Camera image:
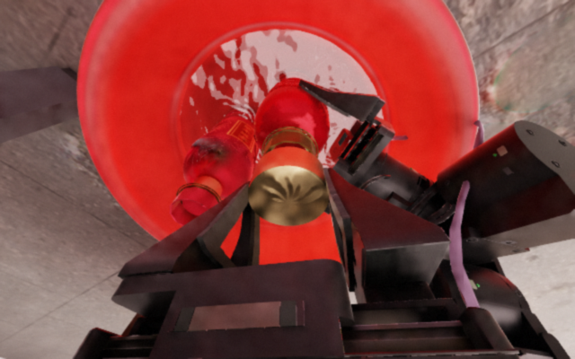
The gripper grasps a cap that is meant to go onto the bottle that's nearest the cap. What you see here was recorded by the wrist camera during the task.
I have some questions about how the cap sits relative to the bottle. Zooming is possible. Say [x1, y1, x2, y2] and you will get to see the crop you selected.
[250, 120, 360, 230]
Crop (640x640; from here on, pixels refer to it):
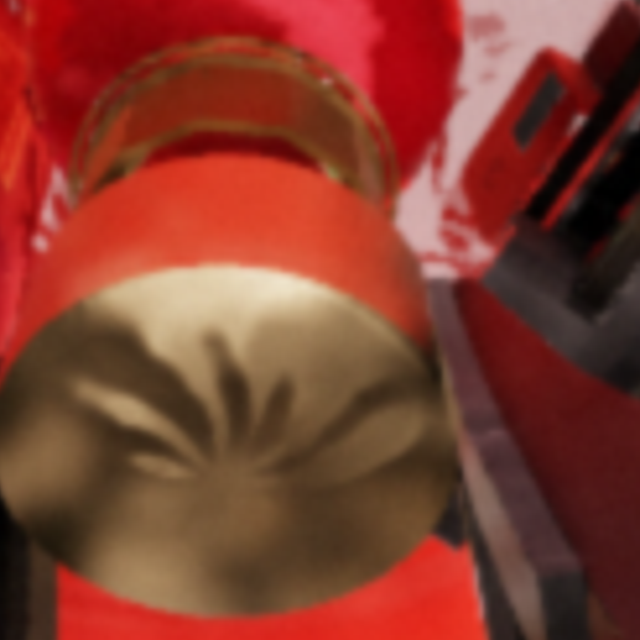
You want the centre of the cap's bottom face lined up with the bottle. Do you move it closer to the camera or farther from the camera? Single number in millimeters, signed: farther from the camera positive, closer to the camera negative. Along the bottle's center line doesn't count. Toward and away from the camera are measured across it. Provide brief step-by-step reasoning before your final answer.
Leading end at (229, 334), bottle at (228, 268)
Gap along the axis ≈ 18.4 mm
Pushed straight on, it lands at (233, 255)
Its miss has a component of 13.4 px closer to the camera
Scale that way ≈ 6.66 px/mm
Offset = 13.4 / 6.66 = 2.0 mm
Answer: 2.0
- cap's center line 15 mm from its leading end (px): (225, 419)
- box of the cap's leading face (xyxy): [27, 151, 432, 482]
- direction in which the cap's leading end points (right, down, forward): [0.03, -0.61, 0.79]
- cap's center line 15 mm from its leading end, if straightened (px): (225, 413)
